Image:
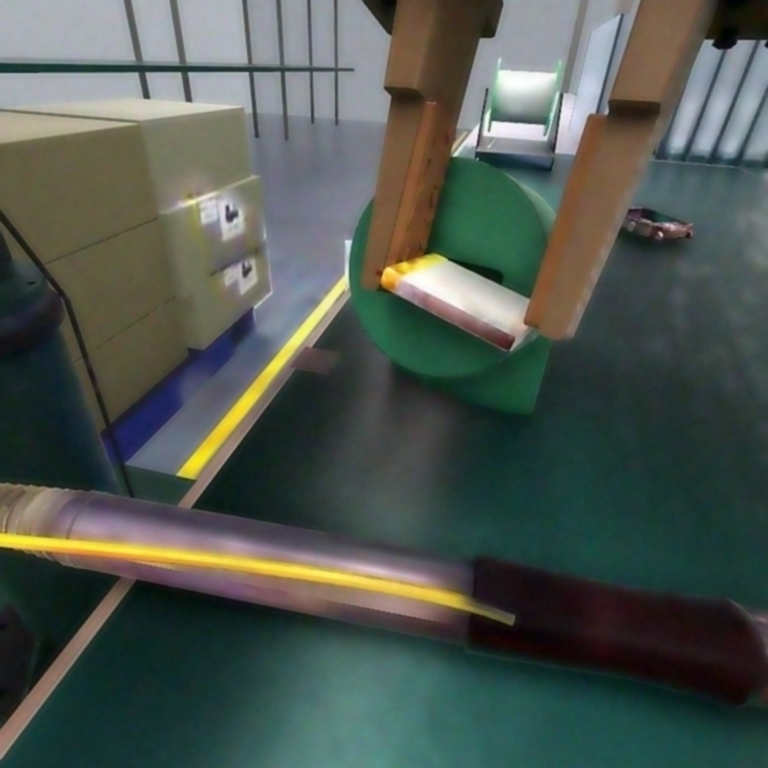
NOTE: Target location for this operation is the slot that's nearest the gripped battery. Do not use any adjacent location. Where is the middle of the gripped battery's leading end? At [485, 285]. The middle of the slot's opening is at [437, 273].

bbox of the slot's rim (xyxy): [380, 244, 501, 303]
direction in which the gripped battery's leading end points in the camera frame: [0.52, -0.40, 0.76]
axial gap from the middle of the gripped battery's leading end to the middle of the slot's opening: 2 mm
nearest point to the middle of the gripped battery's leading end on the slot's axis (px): [432, 273]
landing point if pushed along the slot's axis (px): [488, 285]
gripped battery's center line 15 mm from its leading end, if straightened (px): [460, 288]

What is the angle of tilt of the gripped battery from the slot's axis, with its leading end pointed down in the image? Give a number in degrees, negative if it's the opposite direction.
-12

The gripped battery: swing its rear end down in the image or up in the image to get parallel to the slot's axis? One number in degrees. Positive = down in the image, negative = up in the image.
-12

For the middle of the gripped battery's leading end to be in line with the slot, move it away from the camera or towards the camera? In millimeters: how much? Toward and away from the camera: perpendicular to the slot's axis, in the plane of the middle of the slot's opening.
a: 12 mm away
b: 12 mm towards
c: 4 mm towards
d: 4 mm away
a

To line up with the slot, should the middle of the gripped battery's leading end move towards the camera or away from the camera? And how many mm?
12 mm away

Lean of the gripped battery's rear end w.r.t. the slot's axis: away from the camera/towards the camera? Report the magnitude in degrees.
3° away

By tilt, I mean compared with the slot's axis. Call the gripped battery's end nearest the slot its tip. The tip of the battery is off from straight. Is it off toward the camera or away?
toward

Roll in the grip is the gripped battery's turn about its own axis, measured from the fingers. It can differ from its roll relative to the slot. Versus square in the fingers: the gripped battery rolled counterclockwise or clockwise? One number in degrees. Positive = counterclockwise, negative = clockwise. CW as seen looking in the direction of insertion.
-12

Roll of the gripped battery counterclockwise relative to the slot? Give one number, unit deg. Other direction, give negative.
-12

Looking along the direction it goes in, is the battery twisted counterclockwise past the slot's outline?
No.

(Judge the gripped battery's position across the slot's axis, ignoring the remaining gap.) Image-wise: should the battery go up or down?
Up

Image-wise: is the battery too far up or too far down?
Too far down
